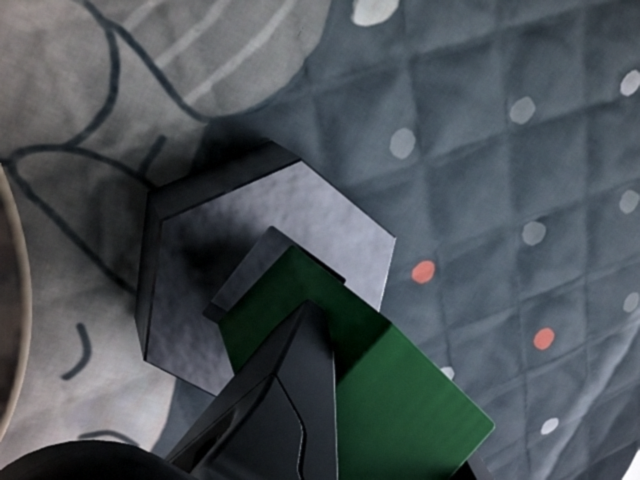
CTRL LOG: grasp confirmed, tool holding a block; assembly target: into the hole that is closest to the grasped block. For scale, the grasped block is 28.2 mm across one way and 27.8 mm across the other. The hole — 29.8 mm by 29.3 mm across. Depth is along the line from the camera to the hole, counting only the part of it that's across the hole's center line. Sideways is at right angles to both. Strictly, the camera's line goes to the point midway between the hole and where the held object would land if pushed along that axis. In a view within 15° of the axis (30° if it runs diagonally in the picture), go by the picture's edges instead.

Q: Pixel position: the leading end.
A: (291, 316)

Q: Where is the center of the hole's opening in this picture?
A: (277, 296)

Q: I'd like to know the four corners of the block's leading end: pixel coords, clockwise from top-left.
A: (291, 243), (361, 310), (290, 387), (215, 322)

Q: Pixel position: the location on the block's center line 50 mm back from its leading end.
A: (350, 395)

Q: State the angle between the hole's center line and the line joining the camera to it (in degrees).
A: 31 degrees

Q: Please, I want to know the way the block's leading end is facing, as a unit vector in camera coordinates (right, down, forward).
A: [-0.26, -0.17, 0.95]

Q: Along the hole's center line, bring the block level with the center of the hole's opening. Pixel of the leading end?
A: (283, 306)

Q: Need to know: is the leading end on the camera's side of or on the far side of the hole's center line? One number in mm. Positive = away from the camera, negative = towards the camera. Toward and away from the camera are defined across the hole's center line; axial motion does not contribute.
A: 4

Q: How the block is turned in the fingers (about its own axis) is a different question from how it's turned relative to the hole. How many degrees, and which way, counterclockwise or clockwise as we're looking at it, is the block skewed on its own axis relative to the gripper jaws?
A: 6 degrees clockwise

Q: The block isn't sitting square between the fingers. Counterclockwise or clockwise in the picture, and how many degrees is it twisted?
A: Clockwise, 6°

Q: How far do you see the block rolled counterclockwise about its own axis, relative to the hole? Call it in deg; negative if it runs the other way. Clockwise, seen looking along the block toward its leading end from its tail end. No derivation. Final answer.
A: -7

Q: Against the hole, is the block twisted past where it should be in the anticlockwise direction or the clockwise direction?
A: clockwise

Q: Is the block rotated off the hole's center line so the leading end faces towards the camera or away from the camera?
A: away

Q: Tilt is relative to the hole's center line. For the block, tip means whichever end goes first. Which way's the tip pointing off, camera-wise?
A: Away from the camera.
